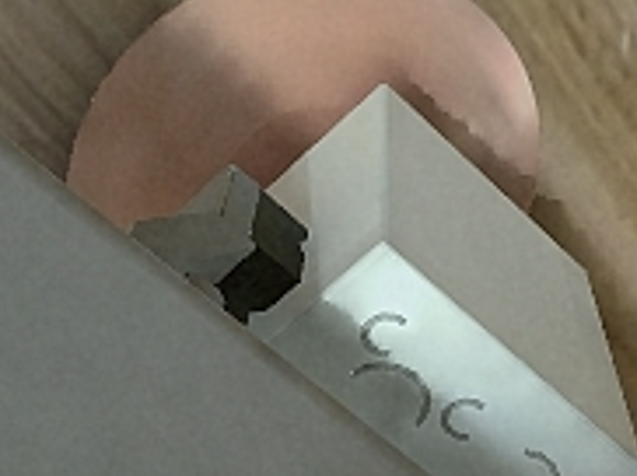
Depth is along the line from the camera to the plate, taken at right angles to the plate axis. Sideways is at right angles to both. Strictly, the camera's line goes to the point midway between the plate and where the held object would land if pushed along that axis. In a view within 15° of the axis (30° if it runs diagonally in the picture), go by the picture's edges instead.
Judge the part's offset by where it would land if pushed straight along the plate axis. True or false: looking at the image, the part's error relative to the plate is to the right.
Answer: True
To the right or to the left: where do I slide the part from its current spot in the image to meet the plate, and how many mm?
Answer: To the left, 3 mm
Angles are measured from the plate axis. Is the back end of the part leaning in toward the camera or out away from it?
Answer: toward
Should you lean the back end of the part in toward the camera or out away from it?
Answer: away
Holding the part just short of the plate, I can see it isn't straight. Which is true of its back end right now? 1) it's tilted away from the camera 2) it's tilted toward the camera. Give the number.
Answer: 2
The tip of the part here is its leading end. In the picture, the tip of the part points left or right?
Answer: right
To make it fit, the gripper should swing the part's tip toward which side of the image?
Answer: Left
